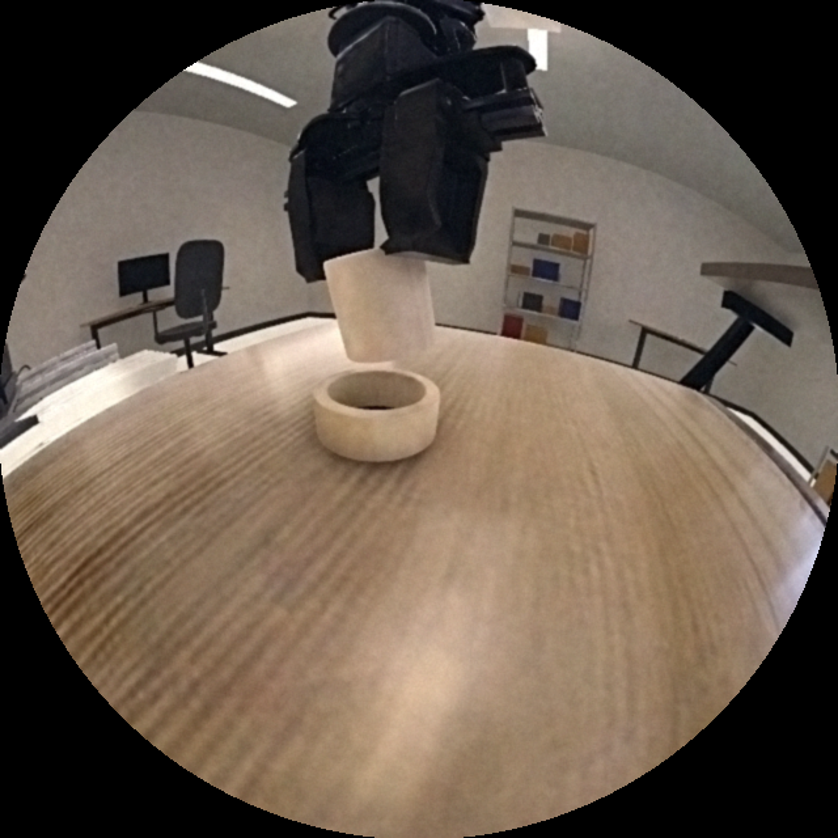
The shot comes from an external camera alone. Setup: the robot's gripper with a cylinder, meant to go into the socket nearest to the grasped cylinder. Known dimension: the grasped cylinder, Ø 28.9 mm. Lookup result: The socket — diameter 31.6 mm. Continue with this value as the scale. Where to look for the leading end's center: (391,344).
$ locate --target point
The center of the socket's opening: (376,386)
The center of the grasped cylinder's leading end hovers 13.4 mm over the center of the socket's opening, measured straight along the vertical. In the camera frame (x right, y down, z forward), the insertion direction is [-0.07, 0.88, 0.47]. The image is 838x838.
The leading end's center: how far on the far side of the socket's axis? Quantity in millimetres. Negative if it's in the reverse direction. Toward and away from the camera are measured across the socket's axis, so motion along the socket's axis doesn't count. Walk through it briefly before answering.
Leading end at (391,344), socket at (376,386)
Gap along the axis ≈ 13.4 mm
Pushed straight in, it lands at (389,383)
Its miss has a component of 3.3 px away from the camera
Scale that way ≈ 1.14 px/mm
Offset = 3.3 / 1.14 = 2.9 mm
Final answer: 2.9

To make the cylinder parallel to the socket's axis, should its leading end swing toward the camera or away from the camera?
toward

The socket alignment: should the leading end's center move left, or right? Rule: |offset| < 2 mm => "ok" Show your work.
Leading end at (391,344), socket at (376,386)
Gap along the axis ≈ 13.4 mm
Pushed straight in, it lands at (389,383)
Its miss has a component of 13.0 px right
Scale that way ≈ 3.05 px/mm
Offset = 13.0 / 3.05 = 4.3 mm
Final answer: left
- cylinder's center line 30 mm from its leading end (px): (371,250)
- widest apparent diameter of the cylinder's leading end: 92 px
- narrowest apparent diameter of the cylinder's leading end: 28 px
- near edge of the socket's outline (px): (375,409)
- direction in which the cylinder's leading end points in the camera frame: [0.16, 0.82, 0.55]
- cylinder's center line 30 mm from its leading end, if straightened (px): (397,249)
